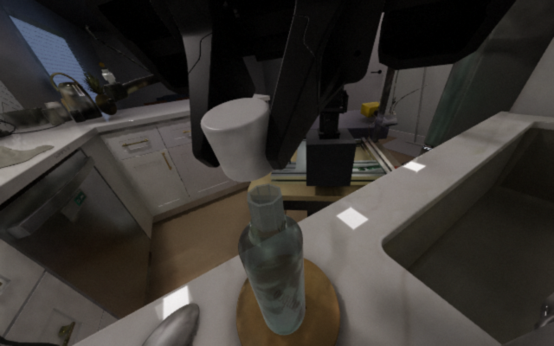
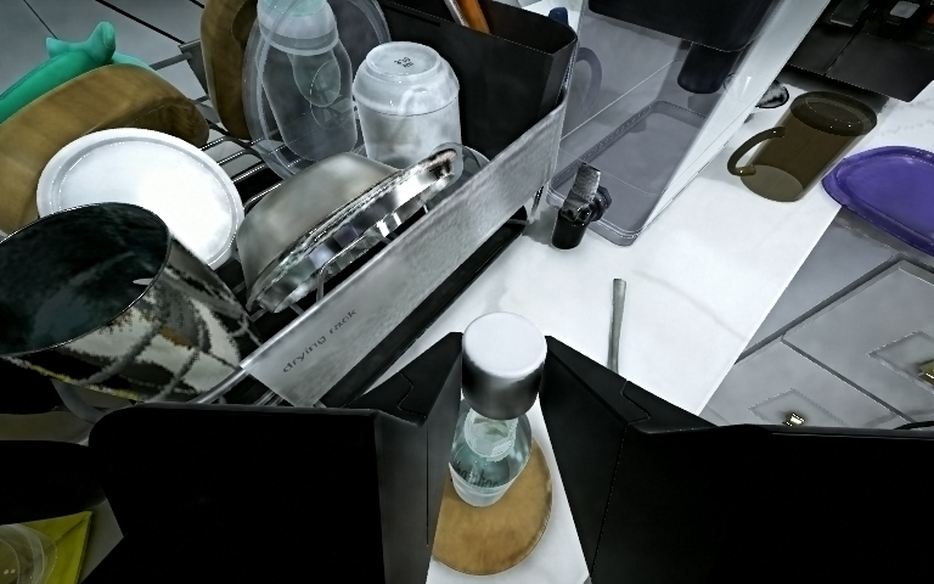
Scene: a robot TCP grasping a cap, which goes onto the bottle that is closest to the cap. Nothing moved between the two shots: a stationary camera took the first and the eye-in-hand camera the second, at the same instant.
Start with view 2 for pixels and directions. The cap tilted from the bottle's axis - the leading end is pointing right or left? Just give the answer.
Right

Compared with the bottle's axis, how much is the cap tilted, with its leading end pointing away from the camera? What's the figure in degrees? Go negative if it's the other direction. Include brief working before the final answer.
If it were straight, the cap would be seen about 20° from end-on
It's seen about 34° from end-on
Its top leans 34 - 20 = 14° away from the camera, so its leading end points toward the camera
Answer: -14

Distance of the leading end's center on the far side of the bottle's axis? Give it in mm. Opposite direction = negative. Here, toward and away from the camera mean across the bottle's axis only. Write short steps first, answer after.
View 2: leading end at (499, 385), bottle at (492, 419)
View 1: leading end at (251, 161), bottle at (264, 194)
Let g be the gap along the axis, d the offset away from view 2's camera, and s the offset to the right in view 2
s ≈ -0.3 mm
In view 2 it looks 9.9 mm out along the axis: 0.25 g + 0.97 d = 9.9
In view 1 it looks 14.1 mm out along the axis: 0.79 g - 0.48 d + 0.38 s = 14.1
Solving: g = 20.9 mm, d = 4.8 mm
Answer: 4.8

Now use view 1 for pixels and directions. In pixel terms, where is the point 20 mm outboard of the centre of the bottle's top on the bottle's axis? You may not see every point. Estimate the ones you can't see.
(257, 157)

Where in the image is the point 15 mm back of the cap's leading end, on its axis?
(240, 128)

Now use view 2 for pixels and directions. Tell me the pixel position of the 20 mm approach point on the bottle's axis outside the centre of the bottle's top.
(496, 401)

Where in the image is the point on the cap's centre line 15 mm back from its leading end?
(502, 354)

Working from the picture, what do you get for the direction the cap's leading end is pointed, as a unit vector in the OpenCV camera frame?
[0.00, 0.75, 0.67]

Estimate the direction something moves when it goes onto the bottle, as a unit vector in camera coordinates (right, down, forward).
[0.00, 0.56, 0.83]

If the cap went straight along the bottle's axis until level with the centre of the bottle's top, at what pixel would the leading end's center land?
(494, 405)

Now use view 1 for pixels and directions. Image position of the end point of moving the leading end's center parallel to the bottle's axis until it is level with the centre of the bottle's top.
(259, 200)

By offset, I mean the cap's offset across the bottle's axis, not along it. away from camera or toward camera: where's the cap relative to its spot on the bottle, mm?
toward camera, 3.9 mm
